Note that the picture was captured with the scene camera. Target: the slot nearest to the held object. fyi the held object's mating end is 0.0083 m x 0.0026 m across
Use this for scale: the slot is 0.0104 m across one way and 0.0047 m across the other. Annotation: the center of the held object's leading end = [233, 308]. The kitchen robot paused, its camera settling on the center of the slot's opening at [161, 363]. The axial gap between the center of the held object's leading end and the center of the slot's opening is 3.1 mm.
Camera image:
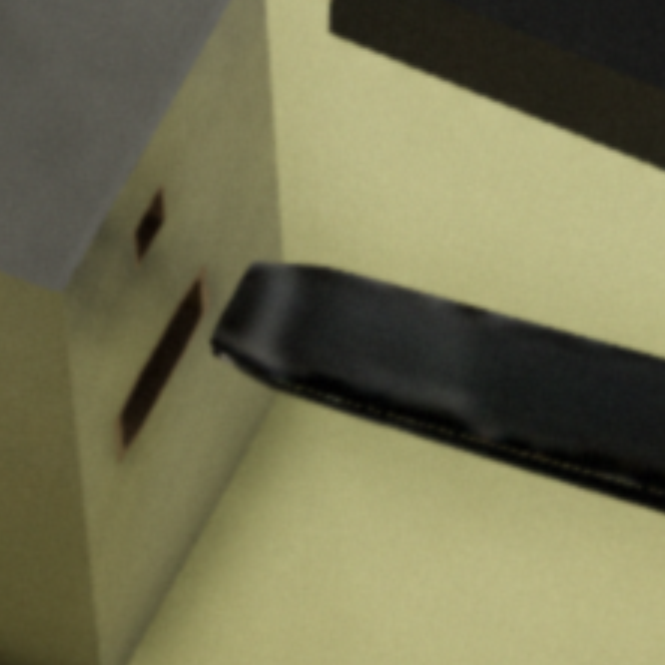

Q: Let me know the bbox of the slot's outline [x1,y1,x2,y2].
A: [121, 280, 202, 447]
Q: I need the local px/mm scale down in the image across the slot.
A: 17.6
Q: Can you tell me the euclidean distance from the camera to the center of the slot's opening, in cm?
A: 55.5 cm
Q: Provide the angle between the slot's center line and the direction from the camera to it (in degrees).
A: 74 deg
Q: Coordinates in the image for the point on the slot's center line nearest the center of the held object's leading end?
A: [212, 382]
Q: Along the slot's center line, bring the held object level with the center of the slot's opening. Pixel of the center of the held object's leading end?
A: [182, 289]
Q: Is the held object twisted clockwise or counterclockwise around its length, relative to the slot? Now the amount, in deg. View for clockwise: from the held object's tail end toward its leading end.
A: Counterclockwise, 1 deg
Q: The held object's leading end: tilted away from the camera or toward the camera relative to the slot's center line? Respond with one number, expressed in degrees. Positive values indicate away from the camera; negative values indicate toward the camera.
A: 6
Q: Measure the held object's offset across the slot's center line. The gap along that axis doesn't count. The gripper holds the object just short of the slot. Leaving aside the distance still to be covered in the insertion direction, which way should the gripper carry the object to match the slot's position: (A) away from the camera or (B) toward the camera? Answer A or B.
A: A
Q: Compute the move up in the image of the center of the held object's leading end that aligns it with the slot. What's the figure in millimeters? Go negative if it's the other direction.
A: -4.4
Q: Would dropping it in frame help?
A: Yes
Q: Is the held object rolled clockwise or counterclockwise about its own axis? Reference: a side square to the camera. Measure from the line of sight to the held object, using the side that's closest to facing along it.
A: Clockwise
